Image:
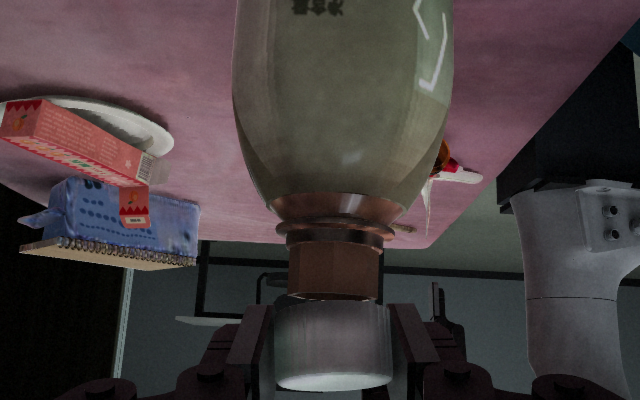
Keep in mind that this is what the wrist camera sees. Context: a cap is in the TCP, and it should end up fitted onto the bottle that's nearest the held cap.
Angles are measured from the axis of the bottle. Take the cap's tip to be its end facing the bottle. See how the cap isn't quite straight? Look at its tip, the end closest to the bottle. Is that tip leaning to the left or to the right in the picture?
Left
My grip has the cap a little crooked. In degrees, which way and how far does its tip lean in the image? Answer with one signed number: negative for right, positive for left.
5°
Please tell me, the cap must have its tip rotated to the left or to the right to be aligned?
To the right.
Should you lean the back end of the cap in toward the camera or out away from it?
away
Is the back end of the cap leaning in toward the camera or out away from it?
toward
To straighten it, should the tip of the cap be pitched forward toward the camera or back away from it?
The tip should be pitched forward toward the camera.
